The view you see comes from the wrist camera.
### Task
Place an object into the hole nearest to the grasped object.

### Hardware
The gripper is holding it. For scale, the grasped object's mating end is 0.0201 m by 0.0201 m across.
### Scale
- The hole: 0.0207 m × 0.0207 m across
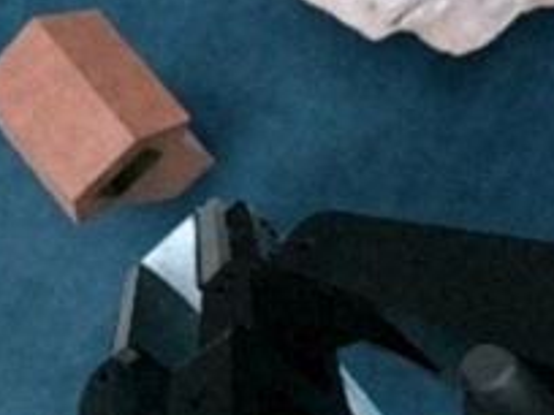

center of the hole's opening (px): (131, 174)
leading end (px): (176, 228)
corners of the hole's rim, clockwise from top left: (93, 197), (144, 148), (166, 153), (120, 196)
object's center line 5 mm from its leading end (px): (187, 242)
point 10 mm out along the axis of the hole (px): (152, 199)
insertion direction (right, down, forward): [-0.63, -0.77, 0.13]
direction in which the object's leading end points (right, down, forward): [-0.63, -0.77, 0.13]
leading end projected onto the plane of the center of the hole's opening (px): (126, 167)
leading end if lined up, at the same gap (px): (178, 231)

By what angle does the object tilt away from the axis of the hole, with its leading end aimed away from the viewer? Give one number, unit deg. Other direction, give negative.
0

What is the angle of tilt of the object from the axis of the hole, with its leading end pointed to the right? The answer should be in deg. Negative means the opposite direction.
0

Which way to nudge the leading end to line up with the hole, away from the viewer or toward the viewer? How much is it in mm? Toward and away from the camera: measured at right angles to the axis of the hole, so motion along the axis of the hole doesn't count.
Can't tell exactly from this view: probably between 7.0 mm away and 20.0 mm away. I'd look again from closer, or from another side.

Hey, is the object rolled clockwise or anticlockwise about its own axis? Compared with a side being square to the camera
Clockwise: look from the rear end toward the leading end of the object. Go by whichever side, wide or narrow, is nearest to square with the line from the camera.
anticlockwise
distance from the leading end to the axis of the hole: 8.8 mm
